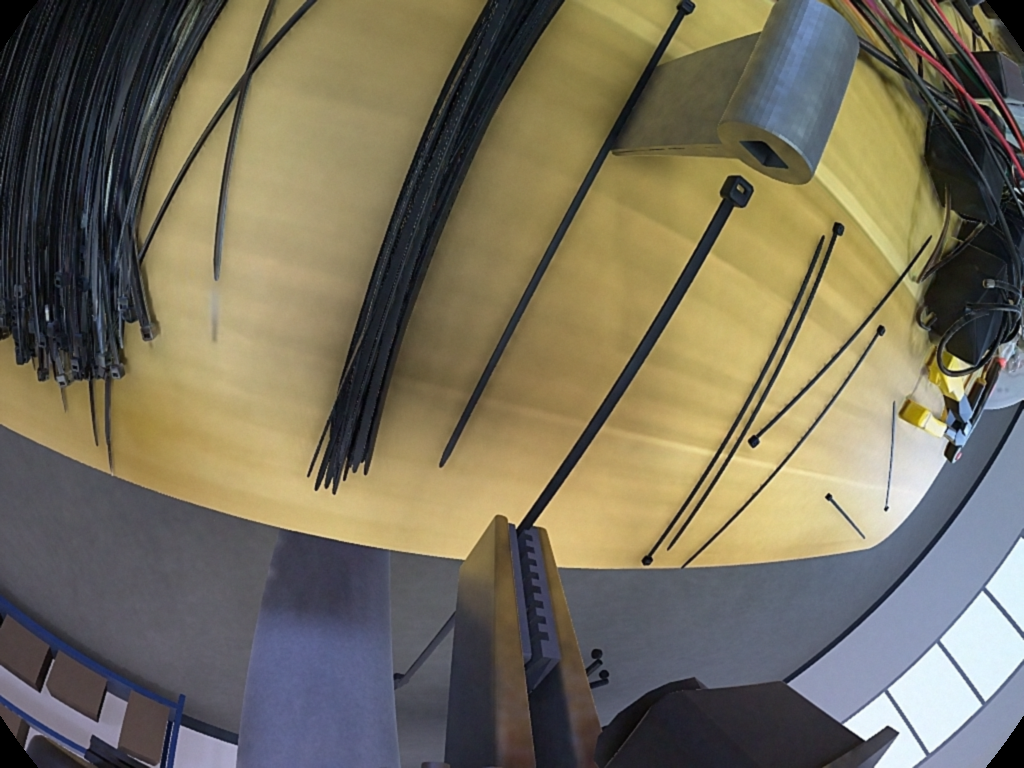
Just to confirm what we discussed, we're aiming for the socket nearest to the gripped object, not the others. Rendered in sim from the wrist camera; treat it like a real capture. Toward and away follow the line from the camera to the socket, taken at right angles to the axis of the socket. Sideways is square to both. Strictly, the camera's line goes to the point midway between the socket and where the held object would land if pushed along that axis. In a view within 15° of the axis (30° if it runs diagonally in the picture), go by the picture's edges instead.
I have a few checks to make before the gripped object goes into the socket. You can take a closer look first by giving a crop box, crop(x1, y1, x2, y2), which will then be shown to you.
crop(680, 110, 850, 280)
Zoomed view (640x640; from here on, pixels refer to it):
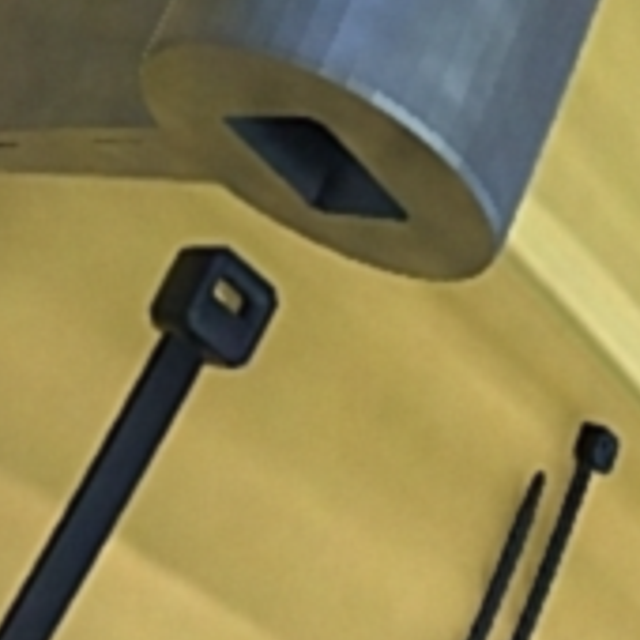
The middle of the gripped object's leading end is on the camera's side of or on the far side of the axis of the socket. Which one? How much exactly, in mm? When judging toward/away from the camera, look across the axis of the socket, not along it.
far side, 3.8 mm
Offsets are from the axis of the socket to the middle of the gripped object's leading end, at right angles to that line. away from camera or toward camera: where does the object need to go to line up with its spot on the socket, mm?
toward camera, 3.8 mm
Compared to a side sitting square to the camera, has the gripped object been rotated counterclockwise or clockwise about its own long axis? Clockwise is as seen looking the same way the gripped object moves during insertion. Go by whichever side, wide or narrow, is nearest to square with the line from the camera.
clockwise
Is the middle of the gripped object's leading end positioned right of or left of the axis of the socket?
left
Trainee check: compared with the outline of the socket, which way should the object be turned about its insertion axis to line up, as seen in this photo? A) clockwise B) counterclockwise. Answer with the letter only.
A
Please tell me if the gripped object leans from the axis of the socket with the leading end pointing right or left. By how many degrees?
right, 2°
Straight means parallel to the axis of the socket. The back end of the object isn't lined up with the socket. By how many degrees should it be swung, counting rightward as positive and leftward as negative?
+2°
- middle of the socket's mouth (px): [316, 167]
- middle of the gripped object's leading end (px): [235, 266]
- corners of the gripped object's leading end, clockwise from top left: [182, 238], [223, 238], [288, 295], [246, 293]
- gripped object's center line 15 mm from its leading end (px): [110, 496]
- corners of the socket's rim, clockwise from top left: [216, 115], [317, 116], [415, 222], [315, 212]
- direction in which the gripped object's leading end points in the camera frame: [0.46, -0.82, -0.34]
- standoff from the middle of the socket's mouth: 6.1 mm
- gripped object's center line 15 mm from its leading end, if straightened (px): [117, 501]
